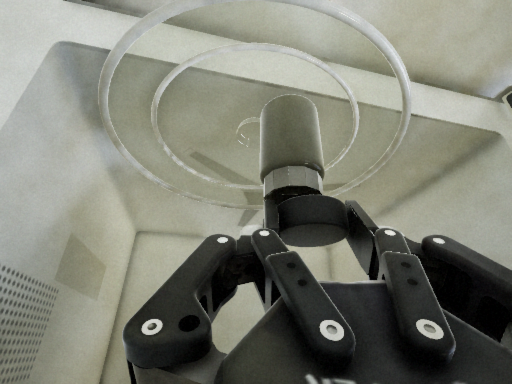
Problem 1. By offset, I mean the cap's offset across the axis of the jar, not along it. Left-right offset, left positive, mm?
-9.1 mm
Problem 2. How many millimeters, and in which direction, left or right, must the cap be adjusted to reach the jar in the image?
9.1 mm, left
